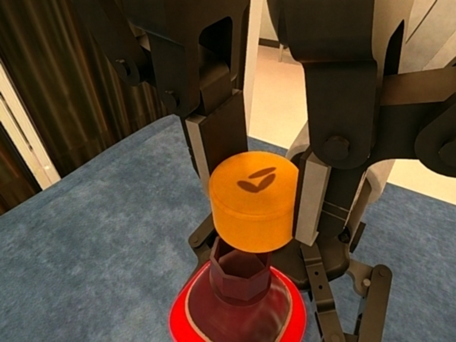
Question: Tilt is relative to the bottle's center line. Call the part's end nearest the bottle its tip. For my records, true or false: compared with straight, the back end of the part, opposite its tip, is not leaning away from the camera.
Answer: True

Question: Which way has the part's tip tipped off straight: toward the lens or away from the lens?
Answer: Away from the lens, by 3°.

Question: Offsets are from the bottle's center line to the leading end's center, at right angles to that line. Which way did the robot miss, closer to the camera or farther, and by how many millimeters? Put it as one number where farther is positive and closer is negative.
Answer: +4 mm

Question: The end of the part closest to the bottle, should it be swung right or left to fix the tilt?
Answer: It should be swung left.

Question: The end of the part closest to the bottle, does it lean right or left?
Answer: It leans right.

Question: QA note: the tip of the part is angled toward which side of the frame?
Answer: Right

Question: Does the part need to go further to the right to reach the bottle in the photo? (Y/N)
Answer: N

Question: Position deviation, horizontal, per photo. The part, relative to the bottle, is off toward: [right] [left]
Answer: Right

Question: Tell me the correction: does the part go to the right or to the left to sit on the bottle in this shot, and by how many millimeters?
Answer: To the left, 4 millimeters
